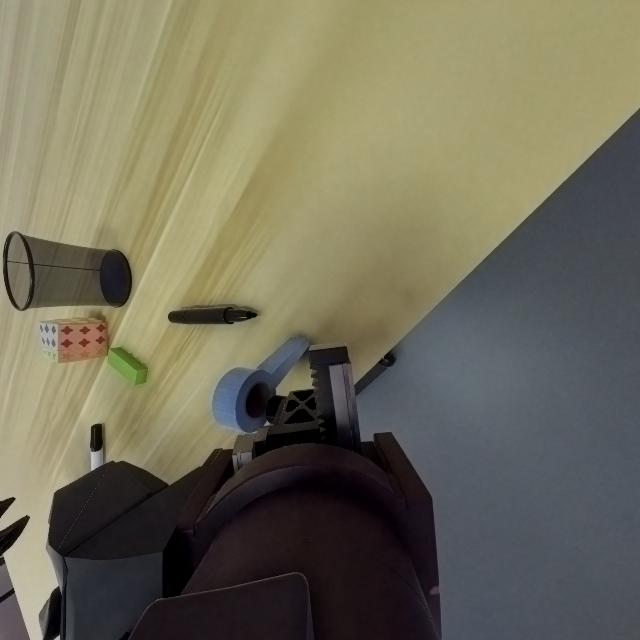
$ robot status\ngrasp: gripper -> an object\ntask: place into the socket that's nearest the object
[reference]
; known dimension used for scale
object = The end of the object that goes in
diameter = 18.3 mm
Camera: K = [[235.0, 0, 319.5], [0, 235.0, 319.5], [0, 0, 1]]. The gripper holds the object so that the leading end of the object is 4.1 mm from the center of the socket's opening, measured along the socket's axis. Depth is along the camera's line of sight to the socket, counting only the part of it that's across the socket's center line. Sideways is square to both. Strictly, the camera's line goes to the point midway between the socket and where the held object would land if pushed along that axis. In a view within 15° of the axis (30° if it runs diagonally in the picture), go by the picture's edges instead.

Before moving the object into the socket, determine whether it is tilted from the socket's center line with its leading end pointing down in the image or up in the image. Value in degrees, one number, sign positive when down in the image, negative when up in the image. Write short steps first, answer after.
Leading end at (274, 409)
10 mm back along its center line: (286, 410)
If it were straight, that would be at (287, 411)
The difference has a component of 0.9 px up in the image
At about 1.67 px/mm, that's 0.9 / 1.67 = 0.5 mm
Its tail end leans asin(0.5 / 10) = 3° that way, so its leading end points down in the image
Answer: +3

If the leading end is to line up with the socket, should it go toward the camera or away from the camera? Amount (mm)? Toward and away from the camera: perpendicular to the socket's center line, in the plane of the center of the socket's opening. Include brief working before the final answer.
Leading end at (274, 409), socket at (257, 400)
Gap along the axis ≈ 4.1 mm
Pushed straight in, it lands at (269, 408)
Its miss has a component of 13.2 px away from the camera
Scale that way ≈ 0.93 px/mm
Offset = 13.2 / 0.93 = 14.2 mm
Answer: 14.2 mm toward
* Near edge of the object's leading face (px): (265, 407)
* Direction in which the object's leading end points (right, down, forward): [-0.88, 0.08, 0.47]
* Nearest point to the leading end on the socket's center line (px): (263, 401)
